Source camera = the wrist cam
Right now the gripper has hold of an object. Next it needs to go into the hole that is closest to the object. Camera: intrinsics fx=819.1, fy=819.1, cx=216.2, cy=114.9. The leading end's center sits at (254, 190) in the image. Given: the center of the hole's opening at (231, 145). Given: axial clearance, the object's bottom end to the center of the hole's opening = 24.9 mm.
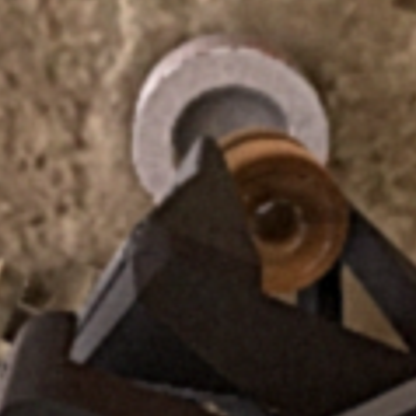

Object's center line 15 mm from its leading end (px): (266, 210)
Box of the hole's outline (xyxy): [169, 84, 293, 202]
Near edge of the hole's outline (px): (219, 86)
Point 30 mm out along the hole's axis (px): (239, 186)
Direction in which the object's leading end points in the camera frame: [-0.14, -0.23, 0.96]
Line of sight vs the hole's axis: 20 degrees
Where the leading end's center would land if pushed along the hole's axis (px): (246, 155)
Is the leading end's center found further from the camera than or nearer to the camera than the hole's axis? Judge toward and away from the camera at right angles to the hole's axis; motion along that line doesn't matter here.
Further
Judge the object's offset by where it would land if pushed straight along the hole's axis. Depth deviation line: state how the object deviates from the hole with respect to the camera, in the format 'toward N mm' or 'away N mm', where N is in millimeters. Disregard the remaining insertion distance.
away 3.9 mm
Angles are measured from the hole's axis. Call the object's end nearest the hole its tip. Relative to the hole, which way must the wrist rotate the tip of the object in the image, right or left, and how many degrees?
Right, 6 degrees
